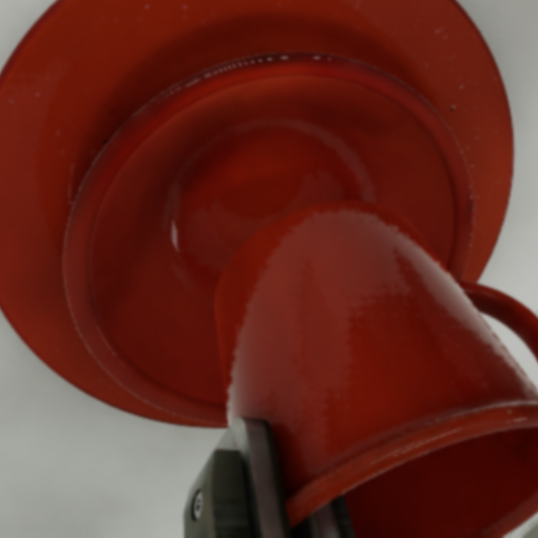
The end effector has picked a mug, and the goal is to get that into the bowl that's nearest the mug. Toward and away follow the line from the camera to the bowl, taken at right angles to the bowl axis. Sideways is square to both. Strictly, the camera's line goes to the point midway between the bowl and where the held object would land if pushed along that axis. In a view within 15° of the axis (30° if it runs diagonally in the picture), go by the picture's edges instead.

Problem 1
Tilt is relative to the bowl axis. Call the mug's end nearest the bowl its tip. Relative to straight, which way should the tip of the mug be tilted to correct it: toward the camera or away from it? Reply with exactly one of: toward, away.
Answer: away

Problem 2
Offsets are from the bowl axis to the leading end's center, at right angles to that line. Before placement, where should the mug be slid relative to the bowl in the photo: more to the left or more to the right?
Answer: It should be slid more to the left.
